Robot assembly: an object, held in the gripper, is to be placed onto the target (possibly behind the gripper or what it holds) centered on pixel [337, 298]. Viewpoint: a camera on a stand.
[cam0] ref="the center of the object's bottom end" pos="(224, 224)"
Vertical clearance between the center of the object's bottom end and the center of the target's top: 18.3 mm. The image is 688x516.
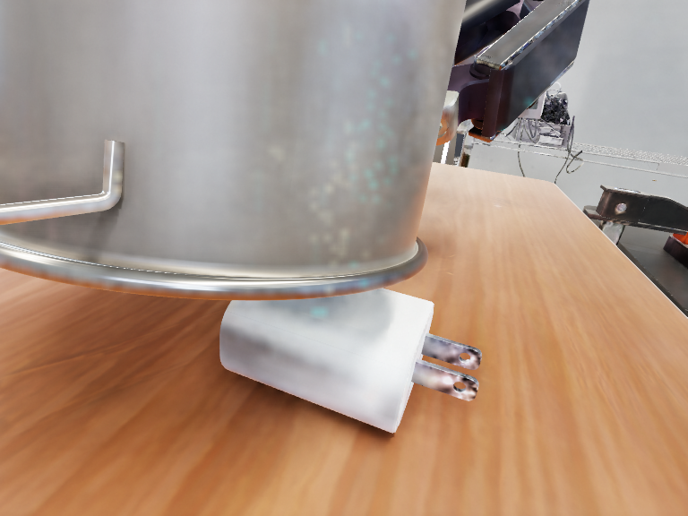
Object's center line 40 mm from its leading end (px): (239, 41)
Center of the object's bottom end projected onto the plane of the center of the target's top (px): (224, 291)

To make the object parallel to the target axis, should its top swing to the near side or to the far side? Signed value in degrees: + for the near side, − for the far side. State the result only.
8.0

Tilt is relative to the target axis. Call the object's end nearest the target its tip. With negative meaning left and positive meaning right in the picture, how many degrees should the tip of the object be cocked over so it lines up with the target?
3.1°
